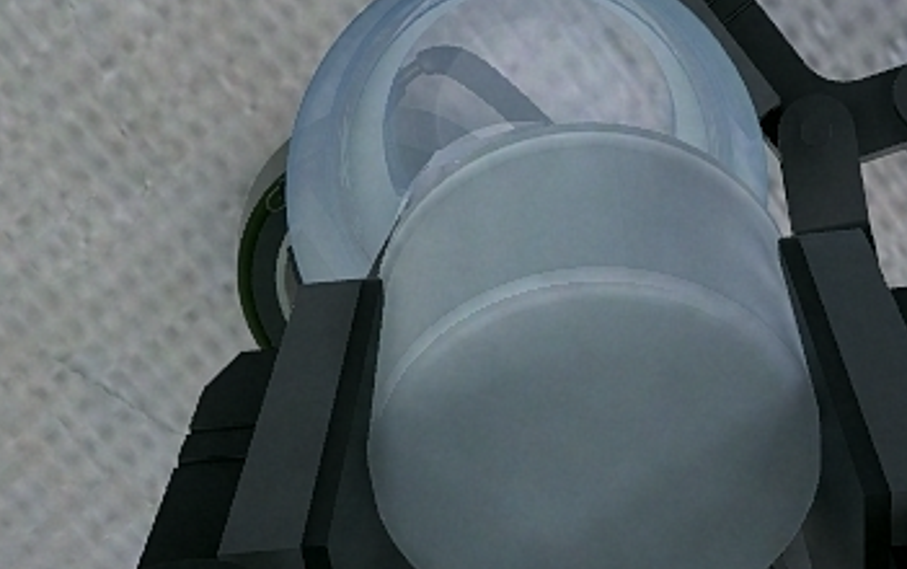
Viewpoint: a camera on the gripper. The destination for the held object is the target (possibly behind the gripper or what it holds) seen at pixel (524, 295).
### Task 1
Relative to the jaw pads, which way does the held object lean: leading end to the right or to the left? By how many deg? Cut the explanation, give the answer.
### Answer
0 degrees

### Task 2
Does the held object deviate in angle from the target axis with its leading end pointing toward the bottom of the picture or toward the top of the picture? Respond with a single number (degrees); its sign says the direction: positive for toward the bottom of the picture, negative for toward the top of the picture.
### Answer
-20

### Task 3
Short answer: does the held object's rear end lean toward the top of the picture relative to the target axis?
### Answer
no

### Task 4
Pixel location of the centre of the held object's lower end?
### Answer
(586, 313)

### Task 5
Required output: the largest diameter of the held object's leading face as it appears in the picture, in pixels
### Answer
418 px

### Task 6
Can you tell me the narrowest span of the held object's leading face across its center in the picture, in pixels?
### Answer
356 px

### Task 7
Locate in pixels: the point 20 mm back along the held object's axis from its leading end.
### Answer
(595, 462)

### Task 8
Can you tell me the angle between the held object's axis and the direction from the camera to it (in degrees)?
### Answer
32 degrees

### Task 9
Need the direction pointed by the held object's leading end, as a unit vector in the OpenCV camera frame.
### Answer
[-0.03, -0.56, 0.83]

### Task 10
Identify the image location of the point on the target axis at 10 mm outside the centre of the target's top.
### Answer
(523, 319)

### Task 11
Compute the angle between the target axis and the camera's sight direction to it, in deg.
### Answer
11 degrees

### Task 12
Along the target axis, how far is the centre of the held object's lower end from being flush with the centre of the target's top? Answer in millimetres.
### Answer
Can't tell exactly from nearly end-on: probably 1 to 15 mm. A side view would help.

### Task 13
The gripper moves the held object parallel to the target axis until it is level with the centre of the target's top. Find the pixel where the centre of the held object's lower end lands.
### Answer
(583, 295)
